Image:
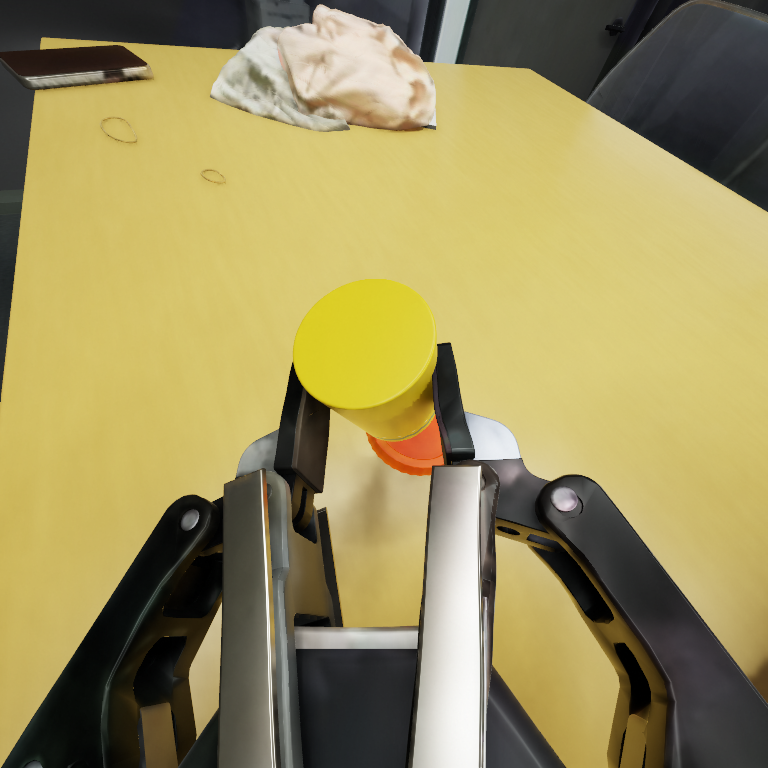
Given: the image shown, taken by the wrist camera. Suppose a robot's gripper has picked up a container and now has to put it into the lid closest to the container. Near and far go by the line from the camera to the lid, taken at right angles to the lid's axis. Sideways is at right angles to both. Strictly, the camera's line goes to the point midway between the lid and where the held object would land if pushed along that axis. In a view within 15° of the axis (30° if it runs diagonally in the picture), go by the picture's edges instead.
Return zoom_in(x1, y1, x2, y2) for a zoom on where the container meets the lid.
zoom_in(240, 280, 520, 560)
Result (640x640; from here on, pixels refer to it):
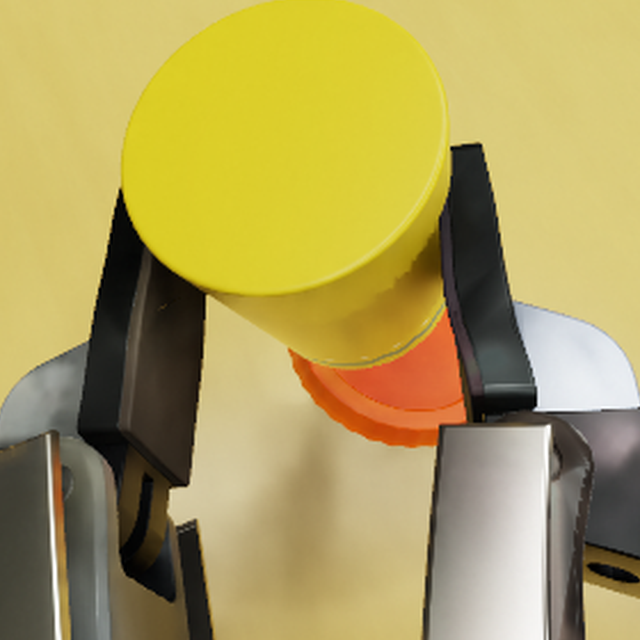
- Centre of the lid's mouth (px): (407,322)
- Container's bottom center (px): (355,273)
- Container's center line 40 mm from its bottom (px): (296,167)
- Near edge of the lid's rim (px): (378,401)
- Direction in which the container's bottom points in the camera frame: [0.23, 0.39, 0.89]
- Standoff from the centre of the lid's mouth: 28.1 mm
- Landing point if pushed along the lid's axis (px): (331,347)
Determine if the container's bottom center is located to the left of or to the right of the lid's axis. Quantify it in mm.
Left, 12.6 mm
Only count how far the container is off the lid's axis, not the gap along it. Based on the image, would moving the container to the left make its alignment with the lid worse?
Yes
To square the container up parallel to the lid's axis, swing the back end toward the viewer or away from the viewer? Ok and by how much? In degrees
Away, 19°
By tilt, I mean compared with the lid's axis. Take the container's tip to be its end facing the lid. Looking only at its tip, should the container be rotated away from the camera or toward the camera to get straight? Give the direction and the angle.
Toward the camera, 19°
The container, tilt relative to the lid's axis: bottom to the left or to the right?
Right
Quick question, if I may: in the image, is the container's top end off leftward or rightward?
It is off 16° leftward.
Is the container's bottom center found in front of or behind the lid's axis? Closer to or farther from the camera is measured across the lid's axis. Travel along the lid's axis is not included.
In front
